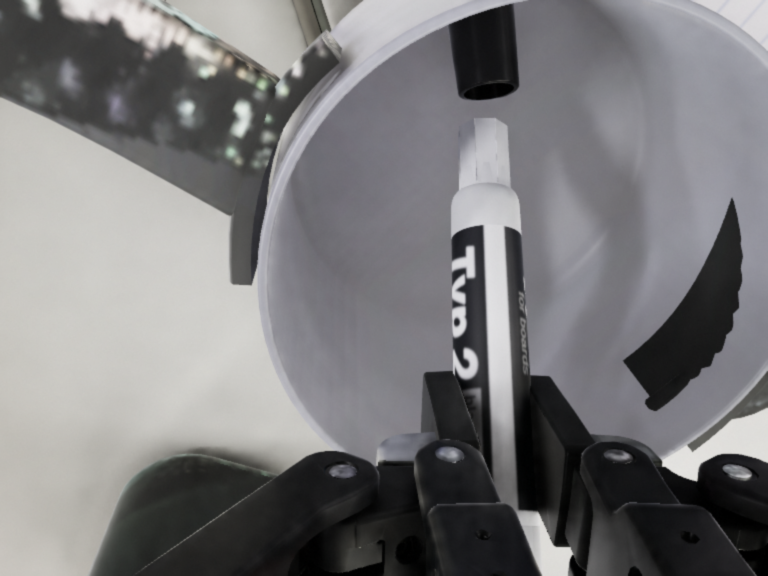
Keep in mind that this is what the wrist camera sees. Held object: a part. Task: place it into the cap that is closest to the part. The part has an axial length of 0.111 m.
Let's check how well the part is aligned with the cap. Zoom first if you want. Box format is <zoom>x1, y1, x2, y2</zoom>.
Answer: <zoom>340, 20, 600, 280</zoom>
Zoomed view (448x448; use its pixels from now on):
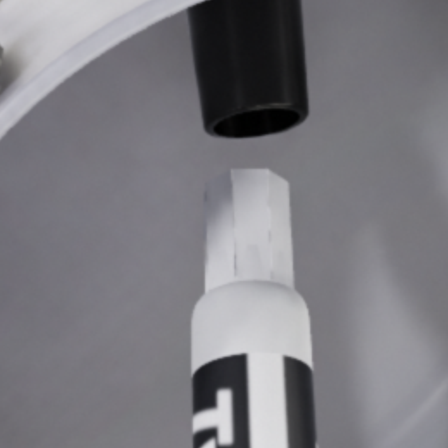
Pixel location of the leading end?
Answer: [245, 191]
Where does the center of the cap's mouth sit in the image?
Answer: [256, 123]
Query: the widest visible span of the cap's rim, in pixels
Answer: 87 px
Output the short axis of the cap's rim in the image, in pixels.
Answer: 26 px
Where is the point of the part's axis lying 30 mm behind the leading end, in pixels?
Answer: [252, 375]
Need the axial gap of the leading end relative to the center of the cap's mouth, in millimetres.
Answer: 11 mm
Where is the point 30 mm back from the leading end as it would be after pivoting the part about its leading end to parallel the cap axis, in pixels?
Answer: [267, 389]
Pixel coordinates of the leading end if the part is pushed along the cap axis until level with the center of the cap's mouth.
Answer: [237, 118]
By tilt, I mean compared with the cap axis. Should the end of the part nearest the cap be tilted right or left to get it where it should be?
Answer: left
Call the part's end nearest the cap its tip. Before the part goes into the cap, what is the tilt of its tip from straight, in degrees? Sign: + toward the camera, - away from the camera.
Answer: -18°
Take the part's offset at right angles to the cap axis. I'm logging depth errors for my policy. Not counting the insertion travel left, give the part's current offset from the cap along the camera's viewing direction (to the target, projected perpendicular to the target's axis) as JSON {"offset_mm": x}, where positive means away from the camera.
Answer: {"offset_mm": -4}
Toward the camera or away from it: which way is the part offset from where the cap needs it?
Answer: Toward
